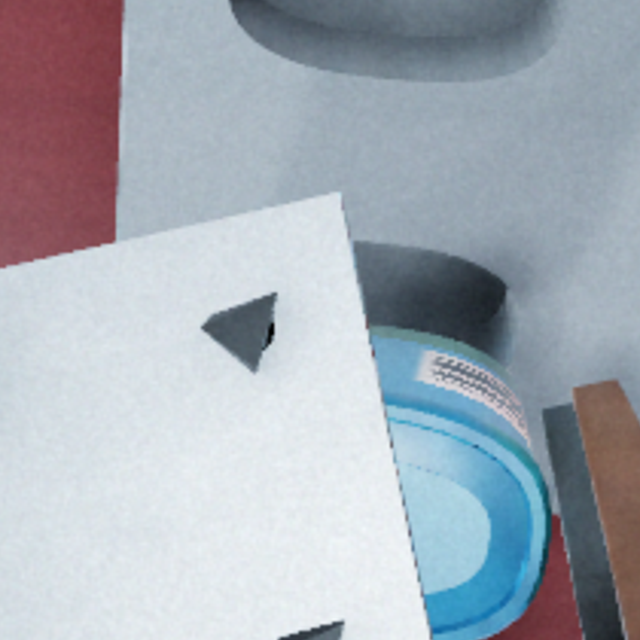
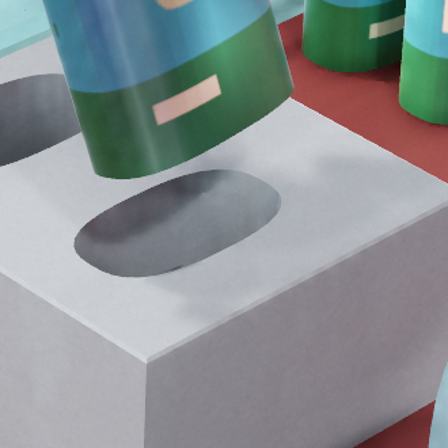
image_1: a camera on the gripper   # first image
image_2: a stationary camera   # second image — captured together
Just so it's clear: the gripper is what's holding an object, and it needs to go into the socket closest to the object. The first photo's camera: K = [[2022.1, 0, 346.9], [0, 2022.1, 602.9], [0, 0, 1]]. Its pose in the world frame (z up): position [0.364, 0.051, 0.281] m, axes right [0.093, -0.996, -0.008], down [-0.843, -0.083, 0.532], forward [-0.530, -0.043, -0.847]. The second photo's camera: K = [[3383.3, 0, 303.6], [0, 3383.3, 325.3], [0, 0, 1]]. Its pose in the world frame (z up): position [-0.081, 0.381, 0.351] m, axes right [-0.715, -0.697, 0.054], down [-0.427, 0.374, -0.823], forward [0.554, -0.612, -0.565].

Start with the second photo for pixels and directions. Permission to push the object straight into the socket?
No. Swing the object's tail end 17° right and 10° closer to the camera, pivoting on its leading end. Move the object 2 mm left and 2 mm farther from the camera. Then push it straight in.
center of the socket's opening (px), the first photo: [362, 322]
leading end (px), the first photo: [360, 411]
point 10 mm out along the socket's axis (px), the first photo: [362, 356]
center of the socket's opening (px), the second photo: [178, 222]
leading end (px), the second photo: [194, 127]
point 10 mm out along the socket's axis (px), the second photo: [180, 171]
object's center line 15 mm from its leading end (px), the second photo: [170, 44]
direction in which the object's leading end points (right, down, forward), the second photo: [0.25, 0.88, 0.40]
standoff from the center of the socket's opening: 20 mm
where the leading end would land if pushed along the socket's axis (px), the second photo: [190, 228]
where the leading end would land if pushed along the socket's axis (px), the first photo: [361, 342]
